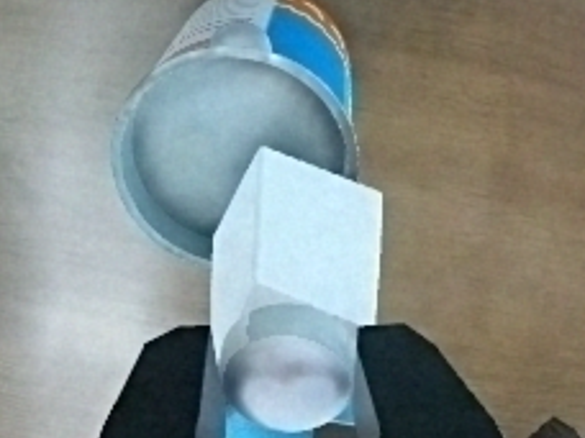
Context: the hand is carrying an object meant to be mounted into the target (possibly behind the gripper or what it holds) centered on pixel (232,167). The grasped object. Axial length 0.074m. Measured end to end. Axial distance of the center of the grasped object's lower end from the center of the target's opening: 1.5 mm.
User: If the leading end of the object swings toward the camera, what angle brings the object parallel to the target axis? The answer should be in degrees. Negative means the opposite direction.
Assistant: 1
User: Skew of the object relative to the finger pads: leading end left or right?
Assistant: Right
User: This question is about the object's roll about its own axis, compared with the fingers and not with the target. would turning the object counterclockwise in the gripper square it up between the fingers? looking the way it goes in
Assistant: yes
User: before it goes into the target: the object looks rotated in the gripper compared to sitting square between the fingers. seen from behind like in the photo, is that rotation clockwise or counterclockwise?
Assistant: clockwise
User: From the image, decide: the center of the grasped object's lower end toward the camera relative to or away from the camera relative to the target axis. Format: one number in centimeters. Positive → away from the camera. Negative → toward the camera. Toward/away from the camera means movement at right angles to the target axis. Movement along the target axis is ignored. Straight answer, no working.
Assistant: 1.05
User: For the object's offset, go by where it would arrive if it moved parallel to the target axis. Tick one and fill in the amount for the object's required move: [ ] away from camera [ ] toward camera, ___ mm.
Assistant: Toward camera, 10.5 mm
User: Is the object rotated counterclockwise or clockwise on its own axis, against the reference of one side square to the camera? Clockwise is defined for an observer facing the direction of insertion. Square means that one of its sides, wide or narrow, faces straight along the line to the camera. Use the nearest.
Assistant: Clockwise
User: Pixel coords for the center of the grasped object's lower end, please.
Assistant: [298, 216]
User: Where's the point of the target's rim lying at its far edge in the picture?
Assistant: [218, 262]
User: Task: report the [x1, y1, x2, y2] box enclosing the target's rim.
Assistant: [121, 57, 346, 263]
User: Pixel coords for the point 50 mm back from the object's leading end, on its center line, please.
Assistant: [288, 326]
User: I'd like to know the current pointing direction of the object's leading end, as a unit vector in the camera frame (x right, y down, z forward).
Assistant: [0.00, -0.42, 0.91]
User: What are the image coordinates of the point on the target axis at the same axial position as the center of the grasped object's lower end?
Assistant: [232, 169]
